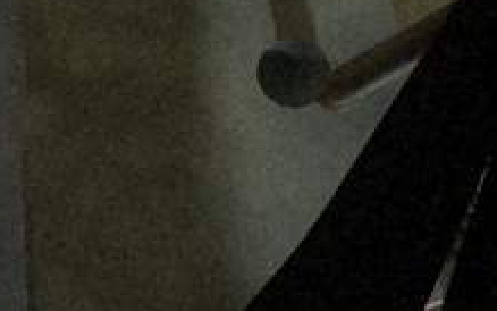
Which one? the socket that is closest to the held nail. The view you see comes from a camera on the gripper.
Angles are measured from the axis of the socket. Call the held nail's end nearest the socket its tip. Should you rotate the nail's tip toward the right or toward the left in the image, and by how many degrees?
Toward the right, 11°
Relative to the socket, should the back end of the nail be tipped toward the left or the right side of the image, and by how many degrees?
Toward the left side, 11 degrees
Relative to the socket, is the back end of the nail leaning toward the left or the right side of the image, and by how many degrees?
Toward the right side, 11 degrees
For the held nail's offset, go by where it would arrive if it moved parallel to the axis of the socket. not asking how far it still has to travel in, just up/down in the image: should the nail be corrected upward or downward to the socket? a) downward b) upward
b
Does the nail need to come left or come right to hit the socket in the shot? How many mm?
Left, 3.5 mm
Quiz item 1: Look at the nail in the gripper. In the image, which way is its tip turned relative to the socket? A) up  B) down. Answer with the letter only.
B
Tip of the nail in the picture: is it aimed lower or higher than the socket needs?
lower
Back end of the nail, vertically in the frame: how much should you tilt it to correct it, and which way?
9°, down
